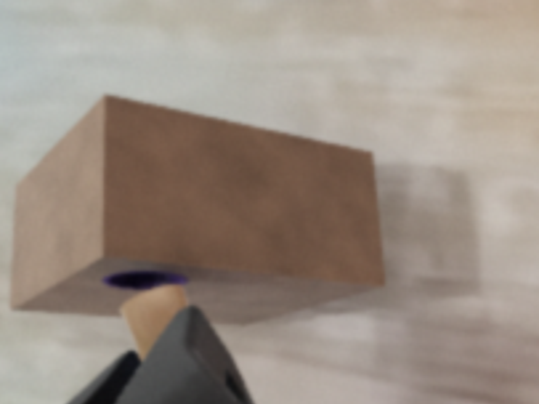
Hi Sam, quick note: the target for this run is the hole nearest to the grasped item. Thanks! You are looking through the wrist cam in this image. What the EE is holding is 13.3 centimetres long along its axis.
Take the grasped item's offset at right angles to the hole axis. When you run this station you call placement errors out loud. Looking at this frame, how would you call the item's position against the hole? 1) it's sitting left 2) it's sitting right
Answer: 2
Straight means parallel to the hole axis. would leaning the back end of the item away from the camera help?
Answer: yes
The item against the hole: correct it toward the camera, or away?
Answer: away
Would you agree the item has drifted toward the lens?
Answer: Yes
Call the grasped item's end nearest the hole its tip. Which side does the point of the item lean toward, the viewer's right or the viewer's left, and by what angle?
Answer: The viewer's left, 19°
